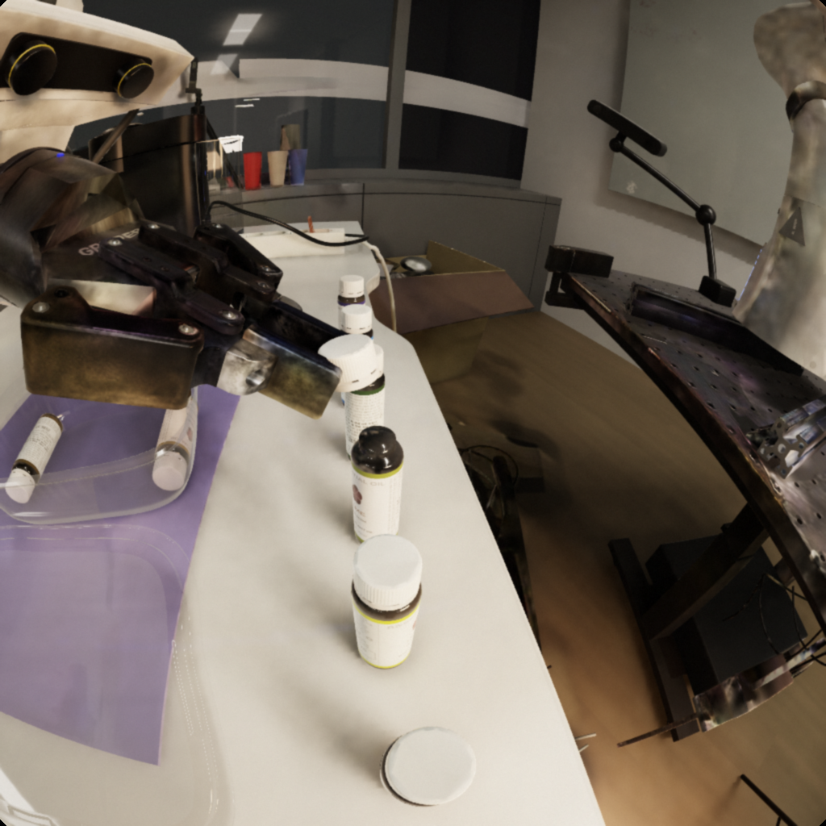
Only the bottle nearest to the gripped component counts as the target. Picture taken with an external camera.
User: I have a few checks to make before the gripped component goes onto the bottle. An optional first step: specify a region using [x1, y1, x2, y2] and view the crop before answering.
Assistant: [260, 340, 410, 490]
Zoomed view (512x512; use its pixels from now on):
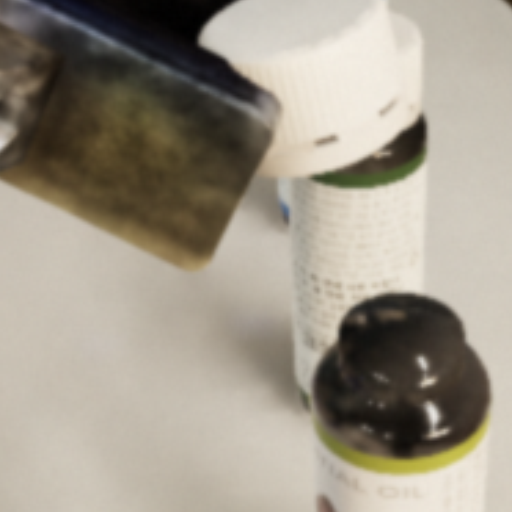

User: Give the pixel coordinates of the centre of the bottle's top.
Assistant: [401, 332]

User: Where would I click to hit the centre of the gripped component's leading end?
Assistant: [316, 127]

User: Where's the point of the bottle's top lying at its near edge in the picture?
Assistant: [403, 375]

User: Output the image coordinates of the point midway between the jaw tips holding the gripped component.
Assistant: [270, 128]

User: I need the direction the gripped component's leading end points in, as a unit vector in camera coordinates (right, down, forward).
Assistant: [0.15, 0.81, 0.56]

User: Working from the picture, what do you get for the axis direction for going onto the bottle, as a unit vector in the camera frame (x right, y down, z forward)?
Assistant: [-0.07, 0.80, 0.60]

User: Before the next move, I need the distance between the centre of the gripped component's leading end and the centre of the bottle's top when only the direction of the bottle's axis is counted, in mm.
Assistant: 30.6 mm

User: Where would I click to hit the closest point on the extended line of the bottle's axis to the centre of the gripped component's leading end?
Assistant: [406, 123]

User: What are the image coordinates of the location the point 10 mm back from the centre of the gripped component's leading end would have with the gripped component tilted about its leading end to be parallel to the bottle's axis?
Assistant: [315, 48]

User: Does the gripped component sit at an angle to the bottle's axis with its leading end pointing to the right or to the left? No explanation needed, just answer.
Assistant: right

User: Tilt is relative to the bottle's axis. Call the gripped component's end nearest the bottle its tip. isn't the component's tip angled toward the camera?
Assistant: yes

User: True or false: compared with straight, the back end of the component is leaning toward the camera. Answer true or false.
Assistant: false
